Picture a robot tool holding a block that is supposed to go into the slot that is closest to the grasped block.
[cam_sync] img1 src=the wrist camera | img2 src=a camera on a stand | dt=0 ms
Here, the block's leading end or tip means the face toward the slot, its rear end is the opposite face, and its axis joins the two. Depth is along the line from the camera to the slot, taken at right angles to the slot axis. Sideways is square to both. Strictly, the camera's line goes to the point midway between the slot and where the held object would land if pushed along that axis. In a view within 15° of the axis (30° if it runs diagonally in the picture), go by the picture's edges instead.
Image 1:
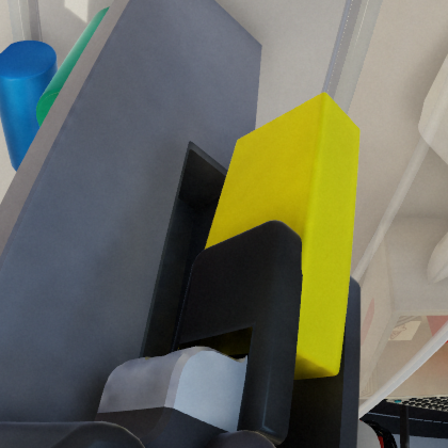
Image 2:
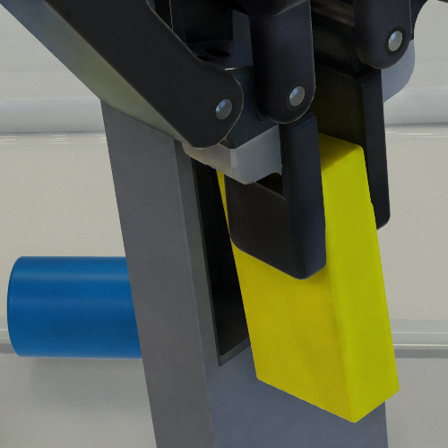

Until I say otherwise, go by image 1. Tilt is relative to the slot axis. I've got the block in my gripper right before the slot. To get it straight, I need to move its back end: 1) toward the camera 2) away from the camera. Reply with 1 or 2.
2
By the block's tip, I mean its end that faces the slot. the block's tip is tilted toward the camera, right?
no
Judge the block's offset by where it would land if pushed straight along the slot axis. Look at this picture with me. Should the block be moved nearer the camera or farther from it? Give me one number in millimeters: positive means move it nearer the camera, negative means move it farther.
+2.7 mm
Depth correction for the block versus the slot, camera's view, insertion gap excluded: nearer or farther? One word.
nearer
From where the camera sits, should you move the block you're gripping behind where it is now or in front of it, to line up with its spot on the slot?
In front
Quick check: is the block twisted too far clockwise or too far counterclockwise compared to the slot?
clockwise
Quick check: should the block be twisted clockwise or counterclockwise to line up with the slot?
counterclockwise
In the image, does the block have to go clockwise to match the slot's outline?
No.
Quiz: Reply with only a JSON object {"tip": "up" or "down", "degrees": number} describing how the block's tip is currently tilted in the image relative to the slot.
{"tip": "up", "degrees": 5.0}
